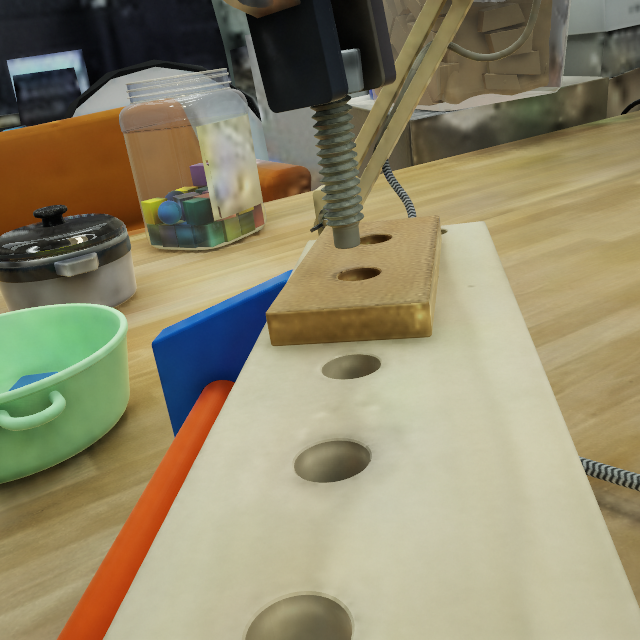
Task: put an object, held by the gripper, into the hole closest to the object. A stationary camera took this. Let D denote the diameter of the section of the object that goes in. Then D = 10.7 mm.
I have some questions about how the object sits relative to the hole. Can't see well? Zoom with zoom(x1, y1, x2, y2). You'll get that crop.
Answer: zoom(210, 70, 480, 340)
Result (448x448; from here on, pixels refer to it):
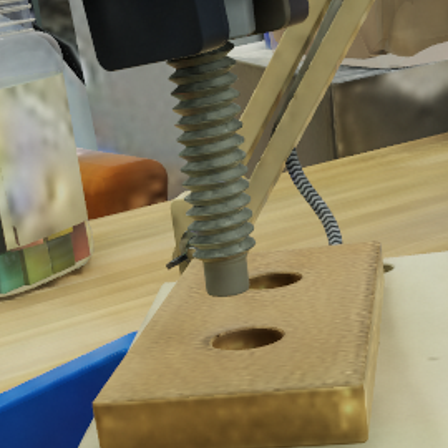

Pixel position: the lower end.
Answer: (228, 291)

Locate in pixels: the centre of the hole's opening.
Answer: (247, 337)

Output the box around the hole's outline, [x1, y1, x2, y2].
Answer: [211, 326, 282, 349]

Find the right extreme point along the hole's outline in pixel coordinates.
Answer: (283, 333)

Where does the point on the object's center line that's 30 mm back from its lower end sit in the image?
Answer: (207, 111)

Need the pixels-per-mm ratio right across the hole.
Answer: 5.9

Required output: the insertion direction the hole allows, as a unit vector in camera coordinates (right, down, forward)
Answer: [0.14, 0.93, 0.35]

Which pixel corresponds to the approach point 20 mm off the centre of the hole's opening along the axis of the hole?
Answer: (232, 222)

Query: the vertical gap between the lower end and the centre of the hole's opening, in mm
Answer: 7.8 mm

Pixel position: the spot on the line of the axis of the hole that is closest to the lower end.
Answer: (241, 293)

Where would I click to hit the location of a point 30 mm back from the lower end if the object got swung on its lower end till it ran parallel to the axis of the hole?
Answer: (204, 112)

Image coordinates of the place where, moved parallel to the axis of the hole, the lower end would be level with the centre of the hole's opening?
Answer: (234, 335)

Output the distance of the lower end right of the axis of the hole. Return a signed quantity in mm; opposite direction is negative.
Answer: -2.1

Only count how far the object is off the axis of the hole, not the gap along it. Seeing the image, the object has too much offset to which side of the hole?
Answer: The left

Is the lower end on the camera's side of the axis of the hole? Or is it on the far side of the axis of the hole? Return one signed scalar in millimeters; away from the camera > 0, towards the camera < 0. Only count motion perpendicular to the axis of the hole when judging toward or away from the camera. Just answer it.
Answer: 2.2

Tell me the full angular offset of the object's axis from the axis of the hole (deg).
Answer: 1 deg

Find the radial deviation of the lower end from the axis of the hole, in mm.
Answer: 3.1 mm
